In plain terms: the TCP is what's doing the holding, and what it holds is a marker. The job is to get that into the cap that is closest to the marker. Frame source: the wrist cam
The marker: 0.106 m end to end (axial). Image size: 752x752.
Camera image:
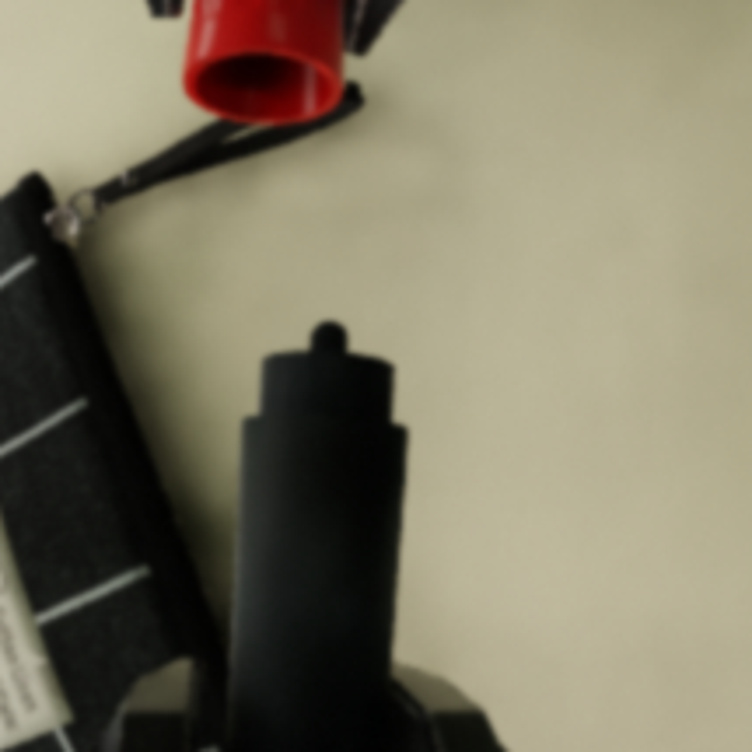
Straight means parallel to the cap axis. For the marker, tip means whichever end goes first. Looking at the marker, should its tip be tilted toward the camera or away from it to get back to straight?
away

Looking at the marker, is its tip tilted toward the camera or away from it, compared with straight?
toward

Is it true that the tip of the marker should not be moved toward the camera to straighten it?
Yes

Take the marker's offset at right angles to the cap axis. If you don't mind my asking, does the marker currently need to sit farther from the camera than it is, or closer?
closer

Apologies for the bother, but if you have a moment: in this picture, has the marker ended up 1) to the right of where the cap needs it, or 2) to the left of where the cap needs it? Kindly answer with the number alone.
1

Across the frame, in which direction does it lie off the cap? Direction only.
right

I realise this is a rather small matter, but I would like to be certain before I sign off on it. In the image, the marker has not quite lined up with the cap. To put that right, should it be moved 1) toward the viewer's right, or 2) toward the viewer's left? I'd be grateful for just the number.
2
